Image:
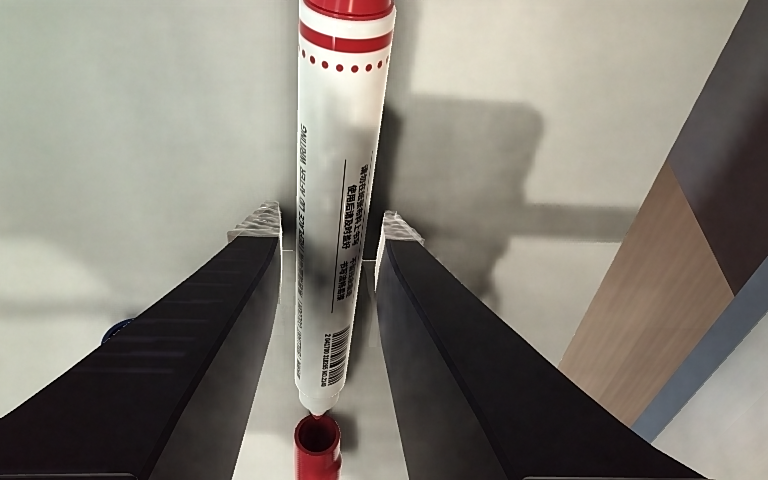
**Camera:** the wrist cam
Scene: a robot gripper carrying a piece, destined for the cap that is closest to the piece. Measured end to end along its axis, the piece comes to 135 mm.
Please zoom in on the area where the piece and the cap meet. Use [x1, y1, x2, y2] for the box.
[260, 330, 390, 460]
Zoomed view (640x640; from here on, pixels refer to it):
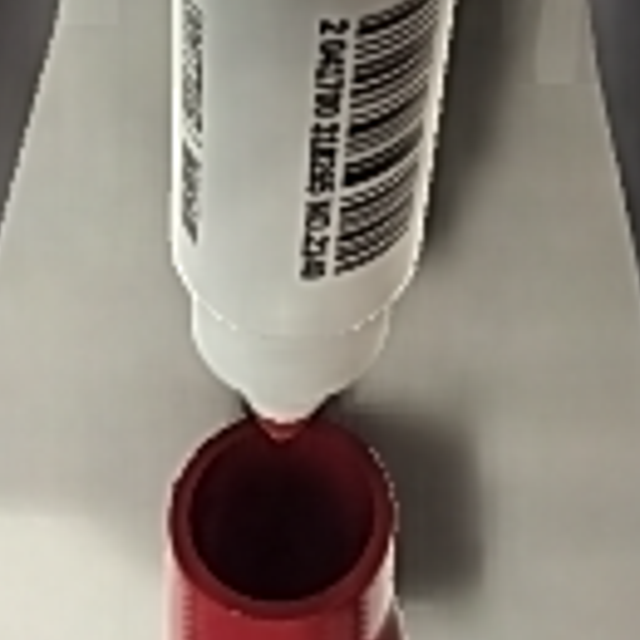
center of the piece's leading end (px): [281, 431]
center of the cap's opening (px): [282, 512]
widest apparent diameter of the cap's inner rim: 187 px
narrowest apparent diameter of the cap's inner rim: 172 px
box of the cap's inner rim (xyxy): [189, 428, 374, 601]
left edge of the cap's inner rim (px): [188, 511]
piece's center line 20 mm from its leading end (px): [294, 264]
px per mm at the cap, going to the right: 15.2
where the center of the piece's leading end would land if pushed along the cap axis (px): [279, 481]
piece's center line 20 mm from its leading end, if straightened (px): [290, 260]

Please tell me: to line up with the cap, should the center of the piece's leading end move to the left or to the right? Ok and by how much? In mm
0 mm

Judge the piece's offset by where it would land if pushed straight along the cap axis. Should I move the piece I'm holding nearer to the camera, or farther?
I should move it nearer.

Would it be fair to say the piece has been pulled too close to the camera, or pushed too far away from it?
pushed
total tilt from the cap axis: 1 degree
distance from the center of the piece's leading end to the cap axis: 2 mm
